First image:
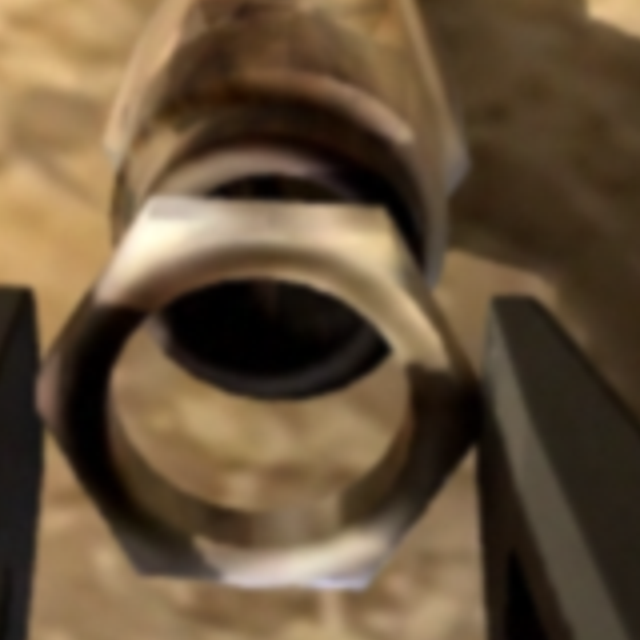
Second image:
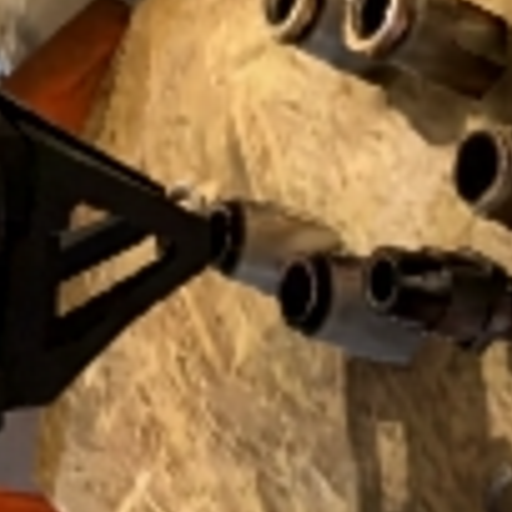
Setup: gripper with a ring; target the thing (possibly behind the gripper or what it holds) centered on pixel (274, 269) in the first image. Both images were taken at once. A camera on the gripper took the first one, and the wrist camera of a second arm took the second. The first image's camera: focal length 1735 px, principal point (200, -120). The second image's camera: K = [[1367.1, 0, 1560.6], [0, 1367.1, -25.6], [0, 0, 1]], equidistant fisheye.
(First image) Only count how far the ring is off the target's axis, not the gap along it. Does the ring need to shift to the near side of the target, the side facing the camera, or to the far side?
near
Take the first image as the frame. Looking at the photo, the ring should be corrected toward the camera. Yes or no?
Yes
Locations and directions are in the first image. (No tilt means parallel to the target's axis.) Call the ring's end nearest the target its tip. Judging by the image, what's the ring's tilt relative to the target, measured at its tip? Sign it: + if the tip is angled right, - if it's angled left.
-2°
